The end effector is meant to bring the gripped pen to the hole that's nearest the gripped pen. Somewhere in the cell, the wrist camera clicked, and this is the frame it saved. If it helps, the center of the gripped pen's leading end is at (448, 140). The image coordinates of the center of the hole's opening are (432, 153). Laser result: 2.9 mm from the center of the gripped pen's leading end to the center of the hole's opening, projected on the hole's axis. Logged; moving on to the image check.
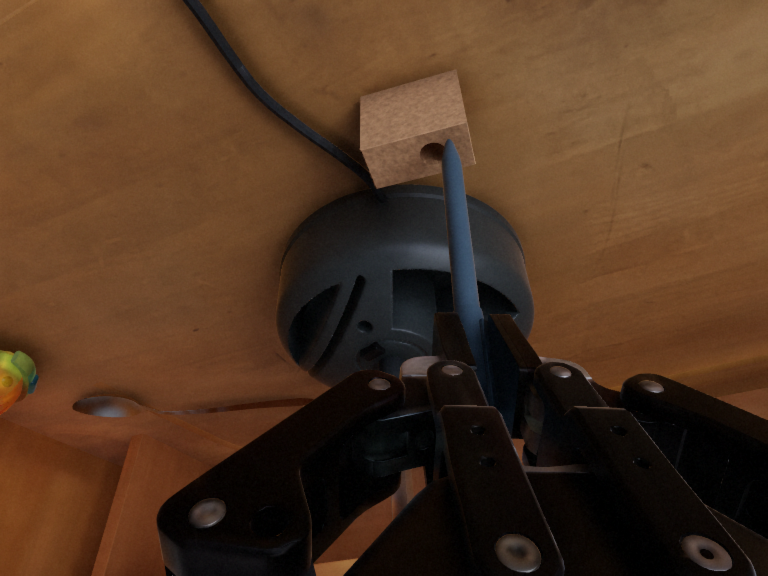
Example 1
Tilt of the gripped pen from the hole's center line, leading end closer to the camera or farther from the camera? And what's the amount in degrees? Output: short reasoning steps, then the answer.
If it were straight, the gripped pen would be seen about 36° from end-on
It's seen about 37° from end-on
Its back end leans 37 - 36 = 1° farther from the camera, so its leading end points closer to the camera
Answer: closer, 1°
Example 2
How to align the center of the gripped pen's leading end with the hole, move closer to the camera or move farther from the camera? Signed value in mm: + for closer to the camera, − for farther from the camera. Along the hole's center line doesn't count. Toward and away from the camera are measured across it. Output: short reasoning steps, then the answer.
Leading end at (448, 140), hole at (432, 153)
Gap along the axis ≈ 2.9 mm
Pushed straight in, it lands at (448, 136)
Its miss has a component of 14.4 px closer to the camera
Scale that way ≈ 1.84 px/mm
Offset = 14.4 / 1.84 = 7.8 mm
Answer: -7.8
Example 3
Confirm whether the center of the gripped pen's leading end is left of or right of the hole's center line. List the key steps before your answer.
Leading end at (448, 140), hole at (432, 153)
Gap along the axis ≈ 2.9 mm
Pushed straight in, it lands at (448, 136)
Its miss has a component of 17.5 px right
Scale that way ≈ 2.25 px/mm
Offset = 17.5 / 2.25 = 7.8 mm
Answer: right
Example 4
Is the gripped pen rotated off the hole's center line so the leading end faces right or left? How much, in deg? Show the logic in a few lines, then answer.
Leading end at (448, 140)
50 mm back along its center line: (457, 221)
If it were straight, that would be at (461, 219)
The difference has a component of 4.1 px left
At about 2.66 px/mm, that's 4.1 / 2.66 = 1.5 mm
Its back end leans asin(1.5 / 50) = 2° that way, so its leading end points right
Answer: right, 2°
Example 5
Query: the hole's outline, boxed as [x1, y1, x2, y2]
[419, 142, 446, 164]
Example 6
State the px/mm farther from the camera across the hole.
1.8
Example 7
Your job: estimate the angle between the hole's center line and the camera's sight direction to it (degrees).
37°
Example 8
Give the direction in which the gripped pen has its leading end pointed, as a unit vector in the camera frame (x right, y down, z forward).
[0.01, -0.79, 0.61]
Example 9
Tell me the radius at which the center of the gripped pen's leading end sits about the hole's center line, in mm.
11.0 mm
